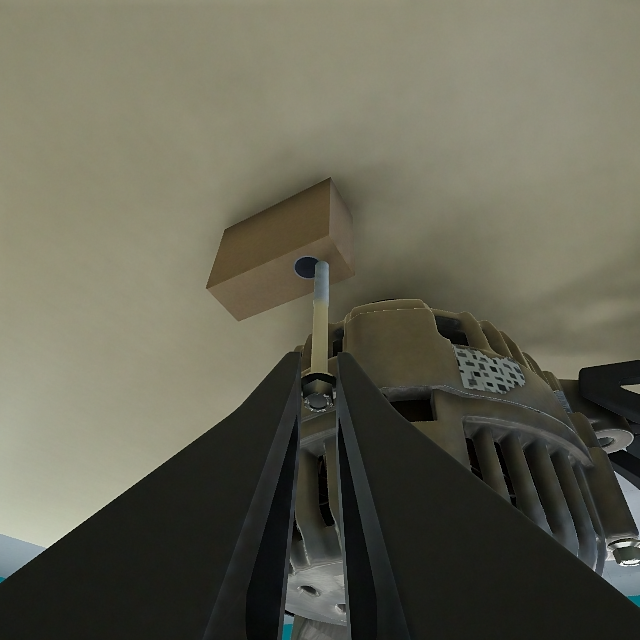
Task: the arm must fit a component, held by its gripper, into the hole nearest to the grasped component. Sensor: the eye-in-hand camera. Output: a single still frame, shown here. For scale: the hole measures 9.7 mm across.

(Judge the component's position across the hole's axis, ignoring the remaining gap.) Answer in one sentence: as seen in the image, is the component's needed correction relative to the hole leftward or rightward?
Its needed correction is leftward.
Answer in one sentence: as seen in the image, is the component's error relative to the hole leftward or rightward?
Its error is rightward.
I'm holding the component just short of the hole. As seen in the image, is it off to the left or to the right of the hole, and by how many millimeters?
To the right, 5 mm
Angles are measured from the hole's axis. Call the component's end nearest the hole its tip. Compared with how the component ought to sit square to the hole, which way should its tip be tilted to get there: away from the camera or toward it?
Toward it
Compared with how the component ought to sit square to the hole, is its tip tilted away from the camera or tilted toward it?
Away from the camera
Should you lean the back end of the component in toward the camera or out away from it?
away
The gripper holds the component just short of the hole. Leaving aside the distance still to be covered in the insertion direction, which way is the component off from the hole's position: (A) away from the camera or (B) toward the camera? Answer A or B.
B
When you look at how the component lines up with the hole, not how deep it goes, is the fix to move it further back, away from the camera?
Yes
